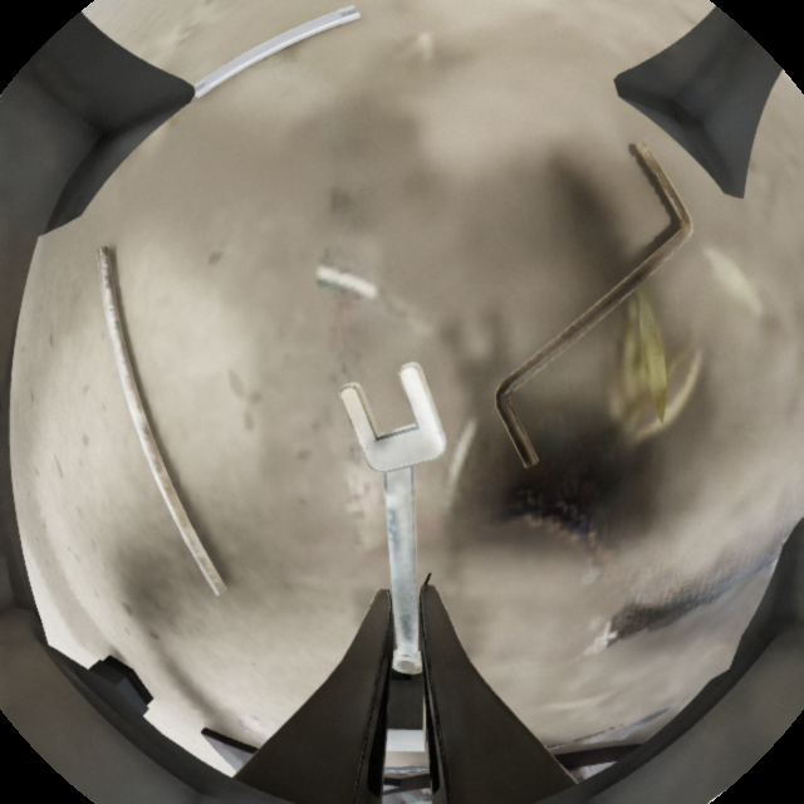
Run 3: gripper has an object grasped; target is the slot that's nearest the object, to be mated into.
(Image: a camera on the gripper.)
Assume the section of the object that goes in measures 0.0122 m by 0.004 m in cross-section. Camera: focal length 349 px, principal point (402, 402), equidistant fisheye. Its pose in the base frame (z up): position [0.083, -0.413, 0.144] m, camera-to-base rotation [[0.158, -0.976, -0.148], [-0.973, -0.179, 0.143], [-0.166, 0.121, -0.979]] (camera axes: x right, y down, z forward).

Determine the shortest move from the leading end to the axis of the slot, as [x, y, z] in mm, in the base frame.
[-1.3, 5.6, 1.0]
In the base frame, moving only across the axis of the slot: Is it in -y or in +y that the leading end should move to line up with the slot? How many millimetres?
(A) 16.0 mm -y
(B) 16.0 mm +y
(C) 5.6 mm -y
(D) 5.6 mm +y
D
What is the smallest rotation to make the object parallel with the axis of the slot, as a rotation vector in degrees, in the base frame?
[0, -3, 1]
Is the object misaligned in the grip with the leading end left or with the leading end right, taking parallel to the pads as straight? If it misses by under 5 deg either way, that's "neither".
neither
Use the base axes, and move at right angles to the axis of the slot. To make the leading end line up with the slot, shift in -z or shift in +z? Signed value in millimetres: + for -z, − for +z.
-1.0
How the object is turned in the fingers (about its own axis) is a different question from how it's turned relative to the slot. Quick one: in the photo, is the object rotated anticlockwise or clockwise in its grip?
It's rotated clockwise in its grip.
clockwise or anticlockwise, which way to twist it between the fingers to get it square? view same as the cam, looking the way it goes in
anticlockwise
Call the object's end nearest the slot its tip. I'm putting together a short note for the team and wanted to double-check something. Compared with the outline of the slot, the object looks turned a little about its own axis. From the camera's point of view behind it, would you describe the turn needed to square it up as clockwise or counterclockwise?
Counterclockwise
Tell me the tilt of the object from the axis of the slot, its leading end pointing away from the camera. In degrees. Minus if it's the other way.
-2.9
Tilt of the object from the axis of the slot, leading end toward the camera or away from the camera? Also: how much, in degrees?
Toward, 2.9 deg
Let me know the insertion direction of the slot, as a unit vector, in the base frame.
[-0.96, -0.19, -0.20]
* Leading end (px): (408, 669)
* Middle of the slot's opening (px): (393, 674)
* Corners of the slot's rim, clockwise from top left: (376, 668), (411, 669), (411, 680), (374, 679)
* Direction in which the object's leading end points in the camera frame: [0.04, 0.96, 0.26]
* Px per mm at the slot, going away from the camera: 2.2
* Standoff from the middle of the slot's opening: 3.7 mm
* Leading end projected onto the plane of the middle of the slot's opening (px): (409, 673)
